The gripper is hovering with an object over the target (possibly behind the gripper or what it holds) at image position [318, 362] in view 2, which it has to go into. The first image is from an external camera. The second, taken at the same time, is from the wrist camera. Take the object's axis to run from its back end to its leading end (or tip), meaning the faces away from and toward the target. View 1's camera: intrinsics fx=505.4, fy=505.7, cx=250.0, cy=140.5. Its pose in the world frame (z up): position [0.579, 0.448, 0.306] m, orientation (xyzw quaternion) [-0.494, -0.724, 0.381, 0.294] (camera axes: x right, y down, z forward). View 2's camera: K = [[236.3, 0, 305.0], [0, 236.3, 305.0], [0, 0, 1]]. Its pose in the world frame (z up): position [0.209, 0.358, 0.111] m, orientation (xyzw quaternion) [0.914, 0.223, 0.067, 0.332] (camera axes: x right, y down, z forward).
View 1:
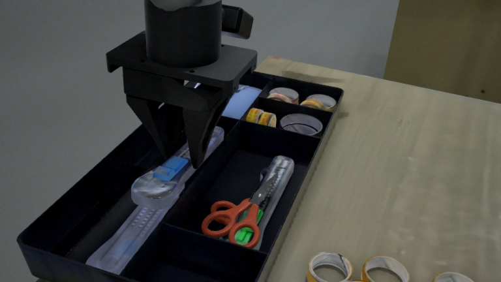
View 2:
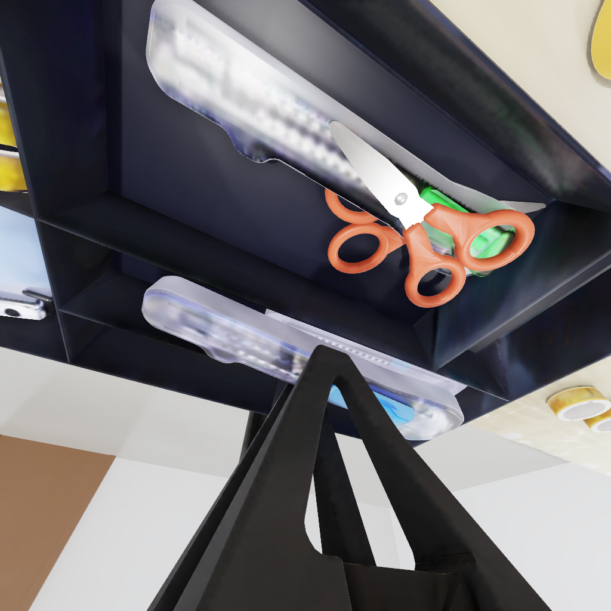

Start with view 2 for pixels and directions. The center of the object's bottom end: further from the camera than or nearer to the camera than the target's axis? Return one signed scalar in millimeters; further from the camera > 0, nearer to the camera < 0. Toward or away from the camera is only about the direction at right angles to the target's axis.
-11.2

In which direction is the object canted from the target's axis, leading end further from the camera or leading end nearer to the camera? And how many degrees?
4 deg further

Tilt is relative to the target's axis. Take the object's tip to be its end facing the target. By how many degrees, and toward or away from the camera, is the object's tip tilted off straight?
4 degrees, away from the camera.

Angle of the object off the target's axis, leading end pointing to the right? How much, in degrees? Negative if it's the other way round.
5

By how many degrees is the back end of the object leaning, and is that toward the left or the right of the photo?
5°, toward the left.
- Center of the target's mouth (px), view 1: (169, 175)
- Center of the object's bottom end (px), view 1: (181, 165)
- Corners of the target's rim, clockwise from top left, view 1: (201, 111), (239, 120), (118, 276), (64, 258)
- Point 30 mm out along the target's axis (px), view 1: (168, 147)
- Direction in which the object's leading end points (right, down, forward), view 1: [-0.10, 0.89, 0.45]
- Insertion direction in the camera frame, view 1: [-0.05, 0.84, 0.54]
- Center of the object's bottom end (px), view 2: (313, 363)
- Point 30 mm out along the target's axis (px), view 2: (319, 420)
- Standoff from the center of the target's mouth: 9.0 mm
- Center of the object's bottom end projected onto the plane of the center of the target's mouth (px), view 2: (313, 347)
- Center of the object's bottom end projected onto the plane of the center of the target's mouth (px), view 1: (181, 173)

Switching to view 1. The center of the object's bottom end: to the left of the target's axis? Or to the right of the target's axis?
Right

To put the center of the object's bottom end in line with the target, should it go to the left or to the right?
Left
